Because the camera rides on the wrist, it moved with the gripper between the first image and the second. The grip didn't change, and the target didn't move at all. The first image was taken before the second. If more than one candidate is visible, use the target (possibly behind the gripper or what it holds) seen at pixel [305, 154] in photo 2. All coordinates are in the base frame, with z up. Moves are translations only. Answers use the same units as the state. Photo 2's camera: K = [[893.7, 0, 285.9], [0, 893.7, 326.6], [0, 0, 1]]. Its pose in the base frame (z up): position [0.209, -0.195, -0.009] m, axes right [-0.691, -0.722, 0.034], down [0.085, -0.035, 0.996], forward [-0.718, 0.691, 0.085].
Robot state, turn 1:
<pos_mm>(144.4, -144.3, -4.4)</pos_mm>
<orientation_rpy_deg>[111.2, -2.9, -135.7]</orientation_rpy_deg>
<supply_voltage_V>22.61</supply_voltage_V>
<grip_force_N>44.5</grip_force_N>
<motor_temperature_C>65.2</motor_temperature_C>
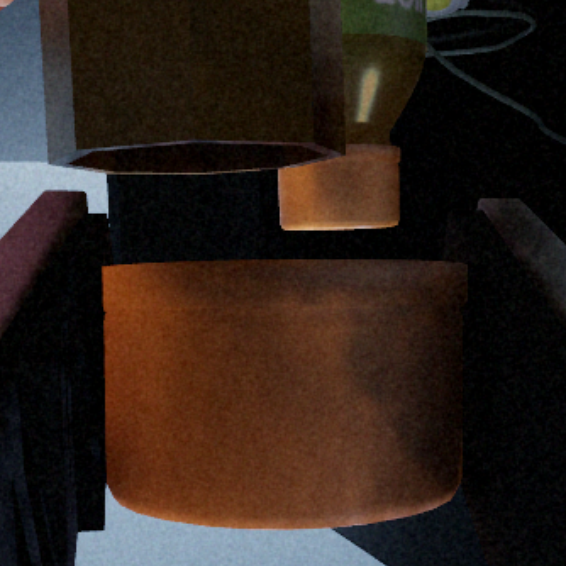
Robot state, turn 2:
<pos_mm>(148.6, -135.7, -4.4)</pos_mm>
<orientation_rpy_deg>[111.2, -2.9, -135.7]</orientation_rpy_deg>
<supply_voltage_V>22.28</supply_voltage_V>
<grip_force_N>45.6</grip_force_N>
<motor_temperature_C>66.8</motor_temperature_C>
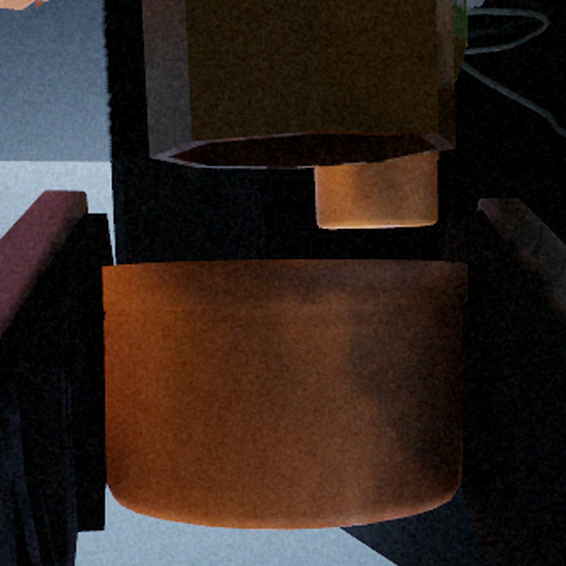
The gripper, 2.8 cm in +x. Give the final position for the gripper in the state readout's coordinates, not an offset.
(176.6, -135.7, -4.4)
